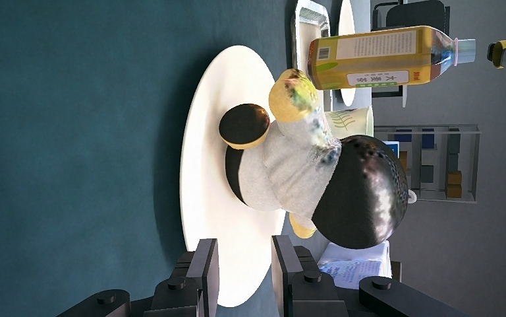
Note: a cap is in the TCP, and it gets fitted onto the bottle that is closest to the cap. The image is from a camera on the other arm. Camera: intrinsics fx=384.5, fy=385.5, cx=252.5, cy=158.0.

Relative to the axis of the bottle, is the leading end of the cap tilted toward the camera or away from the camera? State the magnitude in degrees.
toward, 12.6°

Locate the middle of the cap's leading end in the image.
(497, 54)

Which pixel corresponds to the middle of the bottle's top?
(474, 50)

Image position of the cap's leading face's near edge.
(503, 54)

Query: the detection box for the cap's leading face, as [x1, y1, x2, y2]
[492, 41, 503, 68]

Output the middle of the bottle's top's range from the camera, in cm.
56.1 cm

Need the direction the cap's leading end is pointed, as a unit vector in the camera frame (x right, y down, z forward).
[-0.98, 0.05, 0.19]

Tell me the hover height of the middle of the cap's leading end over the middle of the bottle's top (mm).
25.1 mm

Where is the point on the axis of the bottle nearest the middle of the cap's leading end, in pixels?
(498, 48)
